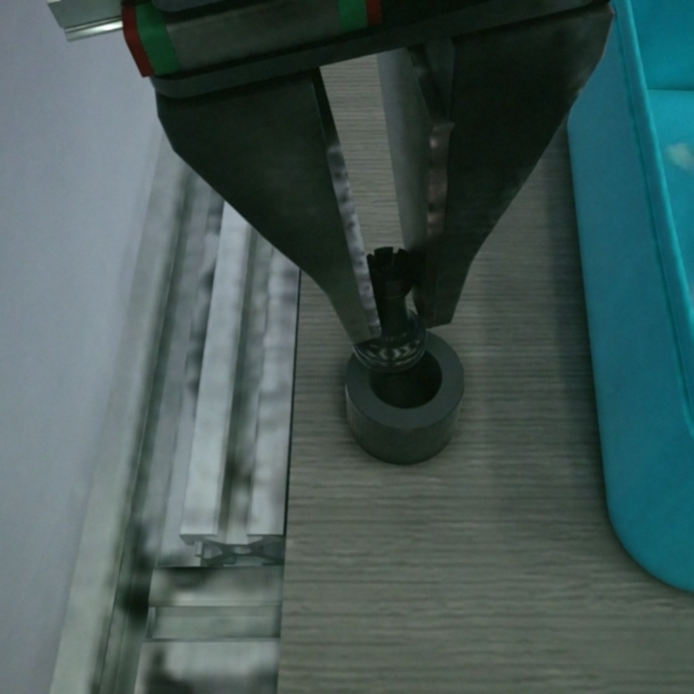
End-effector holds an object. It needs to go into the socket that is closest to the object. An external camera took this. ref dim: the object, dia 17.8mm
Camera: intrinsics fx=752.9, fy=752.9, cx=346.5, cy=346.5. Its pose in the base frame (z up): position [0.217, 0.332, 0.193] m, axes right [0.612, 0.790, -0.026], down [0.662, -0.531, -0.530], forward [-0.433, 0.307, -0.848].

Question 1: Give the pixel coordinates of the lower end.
(389,345)
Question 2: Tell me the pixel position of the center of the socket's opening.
(405,375)
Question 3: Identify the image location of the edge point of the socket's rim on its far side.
(406,344)
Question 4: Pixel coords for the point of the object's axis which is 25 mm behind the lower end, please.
(389,271)
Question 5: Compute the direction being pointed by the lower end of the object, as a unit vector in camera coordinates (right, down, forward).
[0.04, 0.64, 0.76]
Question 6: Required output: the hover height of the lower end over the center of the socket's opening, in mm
17 mm
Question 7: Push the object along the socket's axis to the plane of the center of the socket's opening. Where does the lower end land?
(387,379)
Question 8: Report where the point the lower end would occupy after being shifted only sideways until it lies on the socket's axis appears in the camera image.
(407,341)
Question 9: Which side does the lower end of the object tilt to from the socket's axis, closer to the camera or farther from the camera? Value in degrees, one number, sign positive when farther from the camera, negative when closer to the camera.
-8
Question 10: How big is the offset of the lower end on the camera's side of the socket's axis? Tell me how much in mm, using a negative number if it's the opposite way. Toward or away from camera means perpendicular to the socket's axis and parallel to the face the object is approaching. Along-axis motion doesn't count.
2
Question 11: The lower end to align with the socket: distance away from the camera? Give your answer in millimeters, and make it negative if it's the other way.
2
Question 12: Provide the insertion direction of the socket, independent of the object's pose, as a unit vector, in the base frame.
[0.00, 0.00, -1.00]
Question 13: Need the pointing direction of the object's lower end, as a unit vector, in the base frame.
[0.12, -0.07, -0.99]
